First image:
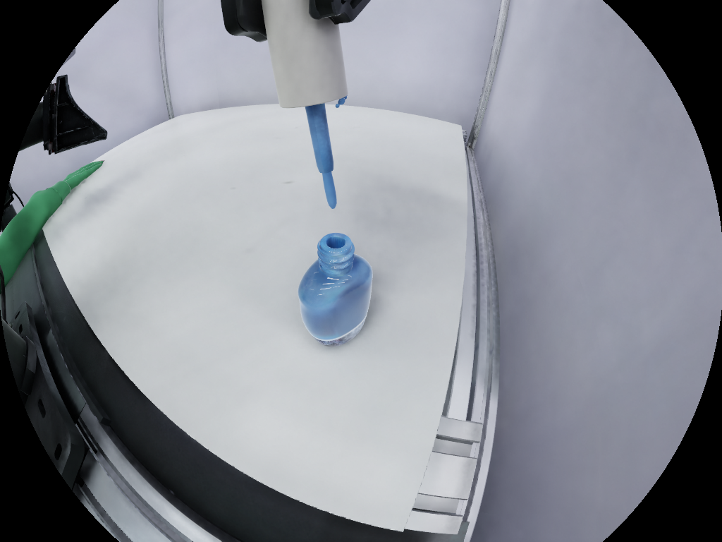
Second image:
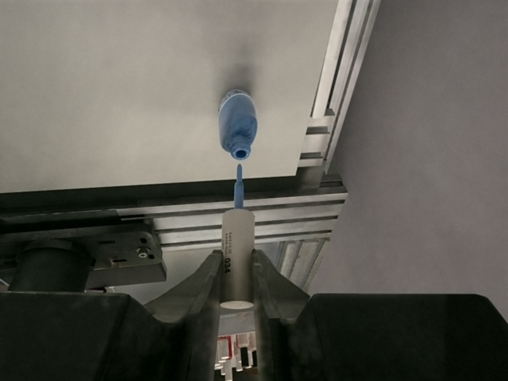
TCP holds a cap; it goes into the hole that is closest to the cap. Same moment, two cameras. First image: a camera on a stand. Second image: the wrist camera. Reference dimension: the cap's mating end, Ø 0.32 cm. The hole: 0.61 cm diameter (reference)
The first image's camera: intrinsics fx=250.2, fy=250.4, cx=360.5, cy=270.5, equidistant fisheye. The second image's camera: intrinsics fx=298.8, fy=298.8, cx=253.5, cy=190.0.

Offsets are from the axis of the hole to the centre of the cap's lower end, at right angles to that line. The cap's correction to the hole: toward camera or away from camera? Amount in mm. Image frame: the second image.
Away from camera, 2.8 mm.
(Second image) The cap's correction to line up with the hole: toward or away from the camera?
Away
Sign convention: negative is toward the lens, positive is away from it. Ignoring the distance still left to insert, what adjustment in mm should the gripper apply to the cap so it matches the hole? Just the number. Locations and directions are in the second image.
2.8
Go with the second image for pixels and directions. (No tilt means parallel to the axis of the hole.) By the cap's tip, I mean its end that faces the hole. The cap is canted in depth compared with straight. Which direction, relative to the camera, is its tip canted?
Toward the camera
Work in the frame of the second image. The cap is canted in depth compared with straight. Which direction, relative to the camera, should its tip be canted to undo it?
Away from the camera
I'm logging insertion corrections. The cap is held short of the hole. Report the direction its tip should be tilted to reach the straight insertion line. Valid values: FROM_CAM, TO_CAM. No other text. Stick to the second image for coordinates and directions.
FROM_CAM
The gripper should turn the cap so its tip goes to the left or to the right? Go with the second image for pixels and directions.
So the tip goes to the left.
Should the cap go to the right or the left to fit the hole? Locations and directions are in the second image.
It should go to the right.
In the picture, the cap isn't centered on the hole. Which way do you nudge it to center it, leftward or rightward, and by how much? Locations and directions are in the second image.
Rightward, 1.7 mm
